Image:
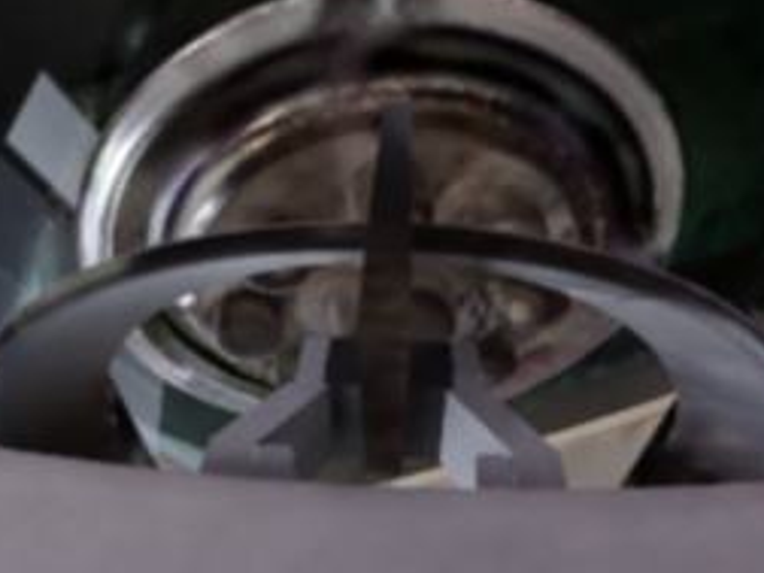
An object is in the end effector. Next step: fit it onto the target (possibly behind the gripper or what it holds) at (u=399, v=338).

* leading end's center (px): [392, 393]
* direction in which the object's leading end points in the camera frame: [0.06, -0.77, 0.63]
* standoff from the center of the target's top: 22.0 mm
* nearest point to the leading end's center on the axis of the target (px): [407, 392]
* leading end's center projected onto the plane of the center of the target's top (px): [385, 339]
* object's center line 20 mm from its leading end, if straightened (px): [399, 447]
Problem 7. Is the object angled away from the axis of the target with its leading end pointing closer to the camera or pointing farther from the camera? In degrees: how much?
1.3° farther
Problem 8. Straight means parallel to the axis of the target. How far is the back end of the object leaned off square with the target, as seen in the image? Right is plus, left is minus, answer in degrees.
-8.5°
